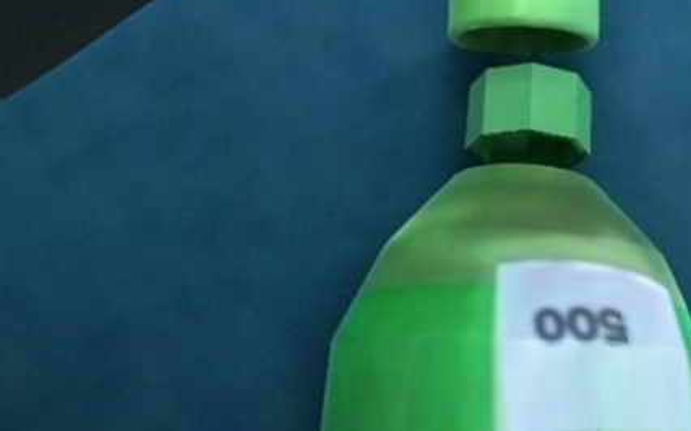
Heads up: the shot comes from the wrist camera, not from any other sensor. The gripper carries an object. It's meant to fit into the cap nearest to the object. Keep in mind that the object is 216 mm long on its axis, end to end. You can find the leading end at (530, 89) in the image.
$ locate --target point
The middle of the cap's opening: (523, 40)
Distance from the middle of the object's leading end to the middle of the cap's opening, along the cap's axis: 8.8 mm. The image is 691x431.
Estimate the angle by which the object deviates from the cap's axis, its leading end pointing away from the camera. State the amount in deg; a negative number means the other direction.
16
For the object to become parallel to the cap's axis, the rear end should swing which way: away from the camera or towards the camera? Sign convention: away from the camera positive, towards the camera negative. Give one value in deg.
16
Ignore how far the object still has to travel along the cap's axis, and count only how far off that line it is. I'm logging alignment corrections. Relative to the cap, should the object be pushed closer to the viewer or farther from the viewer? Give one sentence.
It should be pushed closer to the viewer.
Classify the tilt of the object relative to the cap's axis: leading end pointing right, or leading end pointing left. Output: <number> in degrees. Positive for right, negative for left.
1
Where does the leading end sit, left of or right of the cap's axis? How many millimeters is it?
Right, 1.9 mm
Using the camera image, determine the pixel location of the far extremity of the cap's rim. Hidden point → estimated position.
(523, 53)
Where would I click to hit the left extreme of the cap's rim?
(456, 38)
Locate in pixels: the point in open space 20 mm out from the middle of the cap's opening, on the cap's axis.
(519, 138)
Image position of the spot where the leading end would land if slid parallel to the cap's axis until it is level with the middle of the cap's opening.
(531, 49)
